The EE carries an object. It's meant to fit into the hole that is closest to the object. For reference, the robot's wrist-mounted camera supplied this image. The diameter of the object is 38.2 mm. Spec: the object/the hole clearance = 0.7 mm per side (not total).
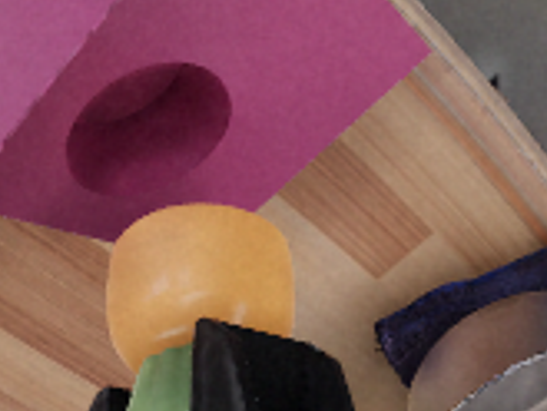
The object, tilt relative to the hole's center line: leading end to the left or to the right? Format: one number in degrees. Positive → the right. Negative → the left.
21

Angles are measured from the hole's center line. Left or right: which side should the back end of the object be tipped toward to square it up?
Right

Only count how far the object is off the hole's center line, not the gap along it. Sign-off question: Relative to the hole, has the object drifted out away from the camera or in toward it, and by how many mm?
Out away from the camera, 8.9 mm

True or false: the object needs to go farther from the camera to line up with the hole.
False
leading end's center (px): (199, 255)
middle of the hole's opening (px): (150, 134)
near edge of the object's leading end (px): (175, 203)
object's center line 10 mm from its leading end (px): (200, 297)
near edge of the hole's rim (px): (119, 76)
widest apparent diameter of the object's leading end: 178 px
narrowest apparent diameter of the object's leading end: 98 px
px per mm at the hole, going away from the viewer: 3.0
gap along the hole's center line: 28.4 mm
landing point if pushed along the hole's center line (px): (151, 162)
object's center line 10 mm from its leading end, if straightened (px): (219, 293)
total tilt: 22°
